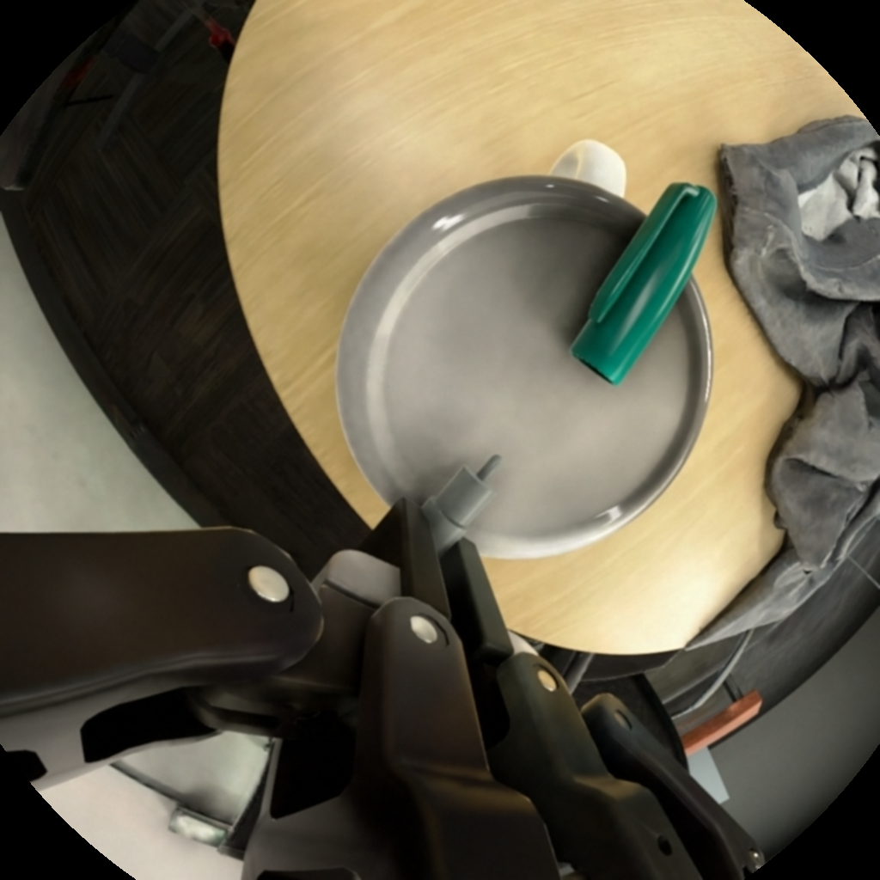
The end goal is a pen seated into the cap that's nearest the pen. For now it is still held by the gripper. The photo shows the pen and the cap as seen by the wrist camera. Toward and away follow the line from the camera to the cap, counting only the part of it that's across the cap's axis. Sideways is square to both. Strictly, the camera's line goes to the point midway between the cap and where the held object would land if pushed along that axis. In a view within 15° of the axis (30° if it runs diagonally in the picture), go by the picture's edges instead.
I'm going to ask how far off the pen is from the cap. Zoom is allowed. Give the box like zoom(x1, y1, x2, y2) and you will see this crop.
zoom(370, 290, 660, 580)
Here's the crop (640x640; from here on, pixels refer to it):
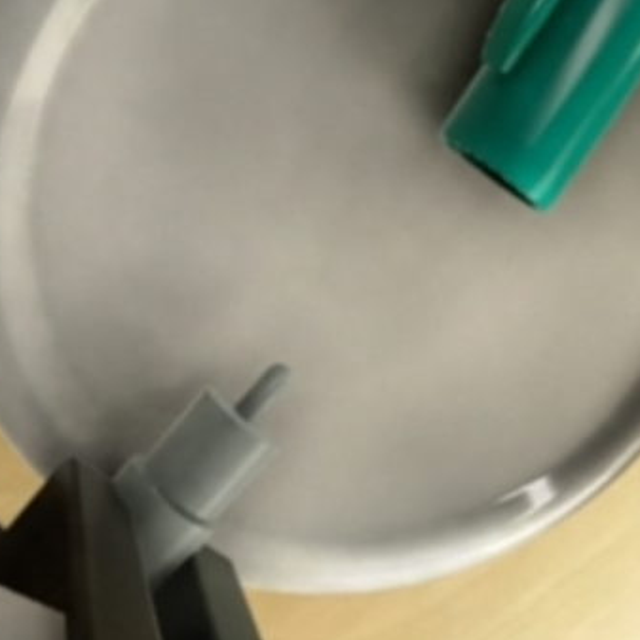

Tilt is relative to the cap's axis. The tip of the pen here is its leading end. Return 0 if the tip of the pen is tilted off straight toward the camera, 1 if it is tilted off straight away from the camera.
1

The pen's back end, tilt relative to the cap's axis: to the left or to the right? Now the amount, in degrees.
Left, 3 degrees
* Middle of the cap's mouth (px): (491, 174)
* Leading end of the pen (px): (287, 366)
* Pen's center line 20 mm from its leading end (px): (157, 514)
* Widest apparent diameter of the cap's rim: 117 px
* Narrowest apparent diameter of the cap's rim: 9 px
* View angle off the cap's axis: 85 degrees
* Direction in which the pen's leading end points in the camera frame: [0.63, -0.76, -0.15]
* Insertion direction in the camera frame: [0.54, -0.78, -0.31]
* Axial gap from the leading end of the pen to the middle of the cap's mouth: 26.4 mm
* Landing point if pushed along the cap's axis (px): (450, 143)
